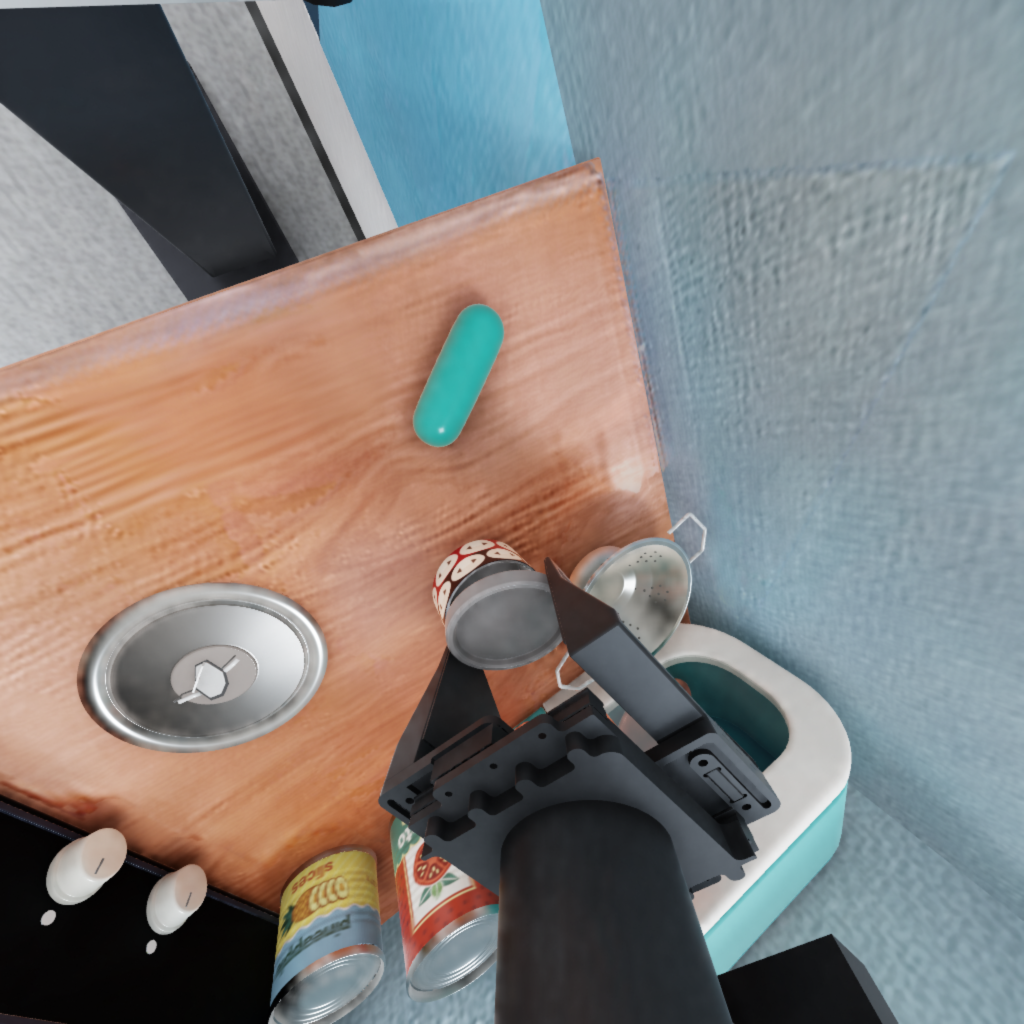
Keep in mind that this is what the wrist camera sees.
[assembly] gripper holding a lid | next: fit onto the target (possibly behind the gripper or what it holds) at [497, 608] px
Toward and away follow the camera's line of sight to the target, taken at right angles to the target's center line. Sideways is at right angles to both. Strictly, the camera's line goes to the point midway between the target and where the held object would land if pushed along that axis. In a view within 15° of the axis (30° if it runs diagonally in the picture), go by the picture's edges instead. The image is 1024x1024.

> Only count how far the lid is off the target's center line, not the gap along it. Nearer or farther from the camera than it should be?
nearer

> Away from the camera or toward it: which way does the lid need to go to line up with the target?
away

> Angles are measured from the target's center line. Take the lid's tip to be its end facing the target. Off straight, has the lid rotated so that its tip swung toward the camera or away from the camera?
Toward the camera

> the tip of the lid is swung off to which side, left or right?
right

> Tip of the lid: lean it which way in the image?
Left
